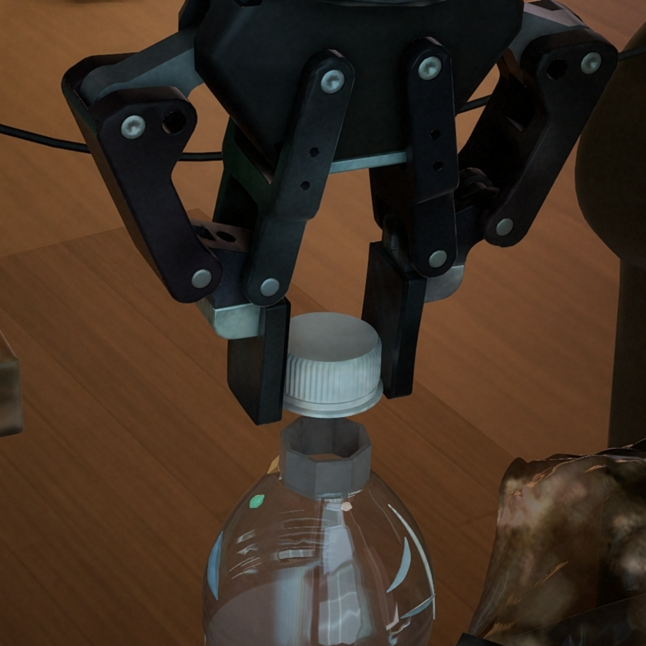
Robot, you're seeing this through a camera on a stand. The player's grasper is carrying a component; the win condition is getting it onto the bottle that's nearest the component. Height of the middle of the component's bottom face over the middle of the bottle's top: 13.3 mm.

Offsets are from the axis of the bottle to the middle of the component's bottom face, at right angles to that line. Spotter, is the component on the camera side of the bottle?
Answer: No
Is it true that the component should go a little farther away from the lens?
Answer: No
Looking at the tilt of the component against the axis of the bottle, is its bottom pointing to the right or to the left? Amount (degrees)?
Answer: 1 degree right
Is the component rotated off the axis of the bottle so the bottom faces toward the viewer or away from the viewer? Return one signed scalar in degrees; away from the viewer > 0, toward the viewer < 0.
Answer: -1
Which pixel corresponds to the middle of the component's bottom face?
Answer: (324, 388)
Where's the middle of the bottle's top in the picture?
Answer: (325, 437)
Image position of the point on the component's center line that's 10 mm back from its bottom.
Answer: (325, 355)
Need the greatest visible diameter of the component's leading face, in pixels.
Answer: 117
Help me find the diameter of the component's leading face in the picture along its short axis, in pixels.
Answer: 59
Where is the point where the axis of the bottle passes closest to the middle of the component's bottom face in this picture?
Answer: (327, 395)
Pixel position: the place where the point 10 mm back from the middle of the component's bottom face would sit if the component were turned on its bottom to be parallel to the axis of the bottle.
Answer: (326, 355)
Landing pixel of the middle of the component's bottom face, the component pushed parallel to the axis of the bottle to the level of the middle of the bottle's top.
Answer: (322, 431)
